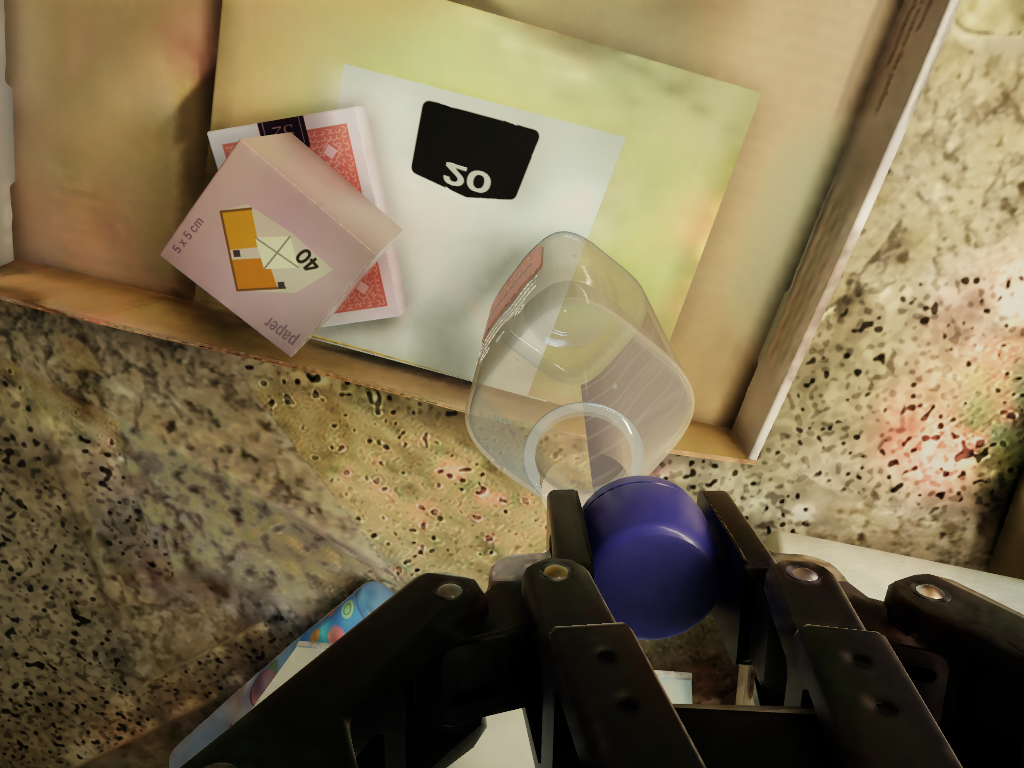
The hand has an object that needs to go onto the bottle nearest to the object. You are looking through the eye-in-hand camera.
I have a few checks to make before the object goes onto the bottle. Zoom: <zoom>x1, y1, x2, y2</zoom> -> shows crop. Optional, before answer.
<zoom>490, 340, 830, 680</zoom>
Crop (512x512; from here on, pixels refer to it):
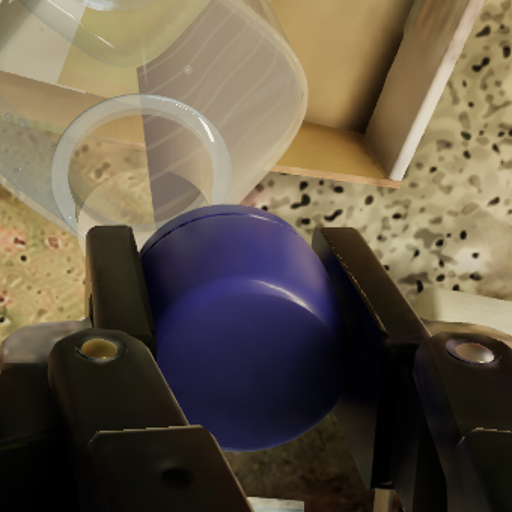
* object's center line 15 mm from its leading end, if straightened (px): [235, 345]
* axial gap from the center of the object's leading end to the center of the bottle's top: 15.0 mm
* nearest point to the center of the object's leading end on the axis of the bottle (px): [151, 280]

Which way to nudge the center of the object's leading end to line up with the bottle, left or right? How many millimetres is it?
10.7 mm left

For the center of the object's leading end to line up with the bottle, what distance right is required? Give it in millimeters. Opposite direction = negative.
-10.7
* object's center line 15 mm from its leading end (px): [238, 343]
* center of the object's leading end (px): [222, 284]

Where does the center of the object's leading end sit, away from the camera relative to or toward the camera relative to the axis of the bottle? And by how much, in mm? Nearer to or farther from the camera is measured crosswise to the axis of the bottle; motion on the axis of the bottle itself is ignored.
2.5 mm away
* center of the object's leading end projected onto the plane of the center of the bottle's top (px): [211, 233]
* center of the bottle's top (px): [145, 230]
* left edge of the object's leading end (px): [128, 298]
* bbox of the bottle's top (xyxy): [78, 169, 215, 287]

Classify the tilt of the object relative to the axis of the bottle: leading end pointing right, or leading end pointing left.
left

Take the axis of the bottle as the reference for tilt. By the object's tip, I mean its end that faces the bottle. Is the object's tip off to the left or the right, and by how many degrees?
The left, 2°

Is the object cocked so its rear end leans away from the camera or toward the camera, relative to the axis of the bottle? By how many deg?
1° toward
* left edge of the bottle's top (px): [77, 239]
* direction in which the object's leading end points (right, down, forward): [0.02, -0.35, 0.94]
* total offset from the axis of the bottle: 10.9 mm
